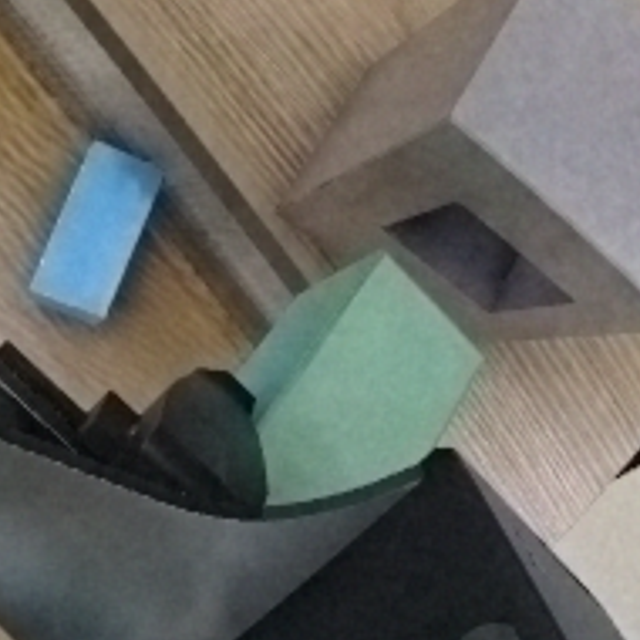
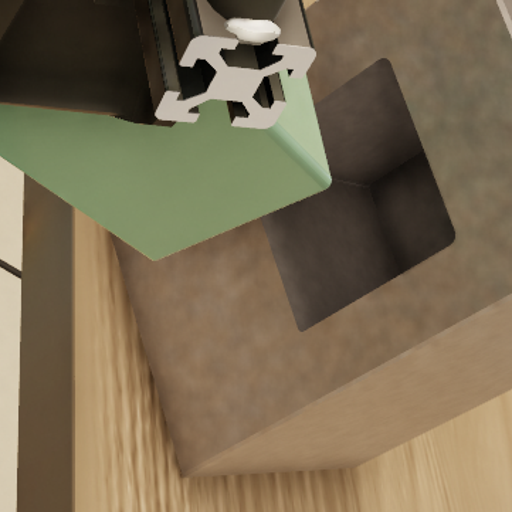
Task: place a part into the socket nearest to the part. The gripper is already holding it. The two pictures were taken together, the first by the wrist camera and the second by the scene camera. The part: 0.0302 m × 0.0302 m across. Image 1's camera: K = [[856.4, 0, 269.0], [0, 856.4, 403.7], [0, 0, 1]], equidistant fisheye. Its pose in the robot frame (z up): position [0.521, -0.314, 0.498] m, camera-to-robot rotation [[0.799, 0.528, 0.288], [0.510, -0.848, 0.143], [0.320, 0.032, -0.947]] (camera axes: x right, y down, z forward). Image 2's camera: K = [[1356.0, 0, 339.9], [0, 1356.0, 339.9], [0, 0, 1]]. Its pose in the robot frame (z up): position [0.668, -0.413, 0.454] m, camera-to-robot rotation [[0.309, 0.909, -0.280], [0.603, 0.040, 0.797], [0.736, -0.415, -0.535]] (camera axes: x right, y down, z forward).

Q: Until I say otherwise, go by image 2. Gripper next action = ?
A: Swing the part's back end 18 degrees down in the image and 8 degrees farther from the camera, pivoting on its leading end. Shift the part 4 mm down in the image and 8 mm closer to the camera. Then slide it straight in.
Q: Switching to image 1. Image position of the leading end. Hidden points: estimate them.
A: [390, 323]
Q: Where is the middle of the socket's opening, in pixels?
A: [475, 263]
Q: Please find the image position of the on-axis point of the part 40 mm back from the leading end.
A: [288, 476]
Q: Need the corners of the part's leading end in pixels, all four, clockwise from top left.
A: [299, 292], [385, 243], [489, 357], [394, 388]
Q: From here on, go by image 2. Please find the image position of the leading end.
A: [226, 141]
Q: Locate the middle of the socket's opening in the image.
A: [342, 196]
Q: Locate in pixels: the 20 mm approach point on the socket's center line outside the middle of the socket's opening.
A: [260, 178]
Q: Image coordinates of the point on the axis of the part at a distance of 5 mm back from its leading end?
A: [209, 126]
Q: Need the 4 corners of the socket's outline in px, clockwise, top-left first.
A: [240, 157], [387, 53], [458, 240], [299, 333]
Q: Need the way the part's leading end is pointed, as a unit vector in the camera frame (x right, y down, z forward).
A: [0.40, 0.31, 0.86]
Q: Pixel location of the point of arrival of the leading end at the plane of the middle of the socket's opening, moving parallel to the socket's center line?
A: [310, 161]
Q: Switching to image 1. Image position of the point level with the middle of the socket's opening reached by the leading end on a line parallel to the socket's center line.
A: [437, 241]
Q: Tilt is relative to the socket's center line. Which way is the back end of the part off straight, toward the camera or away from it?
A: Toward the camera, by 19°.
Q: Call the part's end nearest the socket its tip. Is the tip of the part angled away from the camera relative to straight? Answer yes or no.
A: yes
